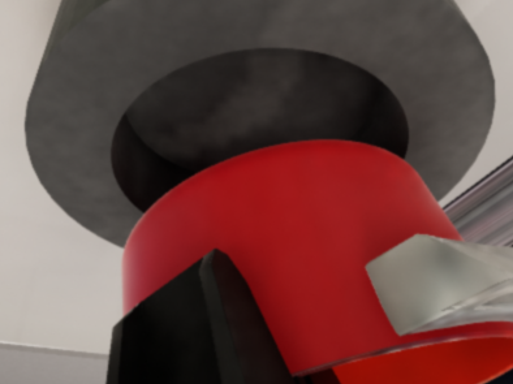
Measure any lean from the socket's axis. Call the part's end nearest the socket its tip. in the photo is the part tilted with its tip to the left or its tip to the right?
left
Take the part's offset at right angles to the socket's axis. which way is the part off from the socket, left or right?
right
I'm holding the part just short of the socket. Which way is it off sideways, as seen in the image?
Right.
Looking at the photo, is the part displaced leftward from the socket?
No
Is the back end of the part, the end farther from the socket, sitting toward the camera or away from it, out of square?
Away from it
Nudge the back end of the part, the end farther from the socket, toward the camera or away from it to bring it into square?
Toward the camera
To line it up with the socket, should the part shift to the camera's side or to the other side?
the camera's side
